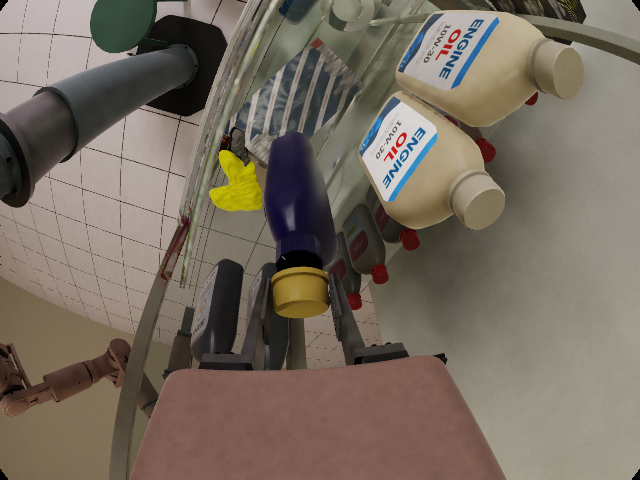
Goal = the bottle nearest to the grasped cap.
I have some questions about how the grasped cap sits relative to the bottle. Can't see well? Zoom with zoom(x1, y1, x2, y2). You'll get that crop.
zoom(230, 250, 330, 350)
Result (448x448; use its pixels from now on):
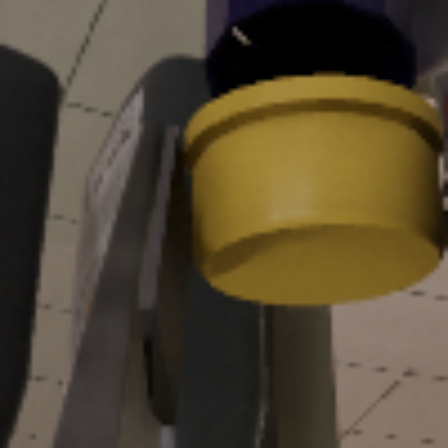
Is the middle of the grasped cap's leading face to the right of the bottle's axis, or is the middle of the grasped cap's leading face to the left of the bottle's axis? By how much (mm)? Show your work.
Leading end at x=313, y=137, bottle at x=311, y=74
Gap along the axis ≈ 15.0 mm
Pushed straight on, it lands at x=310, y=74
Its miss has a component of 1.2 px left
Scale that way ≈ 5.39 px/mm
Offset = 1.2 / 5.39 = 0.2 mm
So: Left, 0.2 mm
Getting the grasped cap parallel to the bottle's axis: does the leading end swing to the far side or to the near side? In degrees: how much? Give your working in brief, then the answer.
Leading end at x=313, y=137
20 mm back along its center line: x=320, y=242
If it were straight, that would be at x=318, y=230
The difference has a component of 15.2 px to the far side
At about 3.34 px/mm, that's 15.2 / 3.34 = 4.6 mm
Its tail end leans asin(4.6 / 20) = 13° that way, so its leading end points to the near side
So: Far side, 13 degrees
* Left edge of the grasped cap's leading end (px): x=184, y=144
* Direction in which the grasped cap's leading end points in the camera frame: [-0.09, -0.82, 0.56]
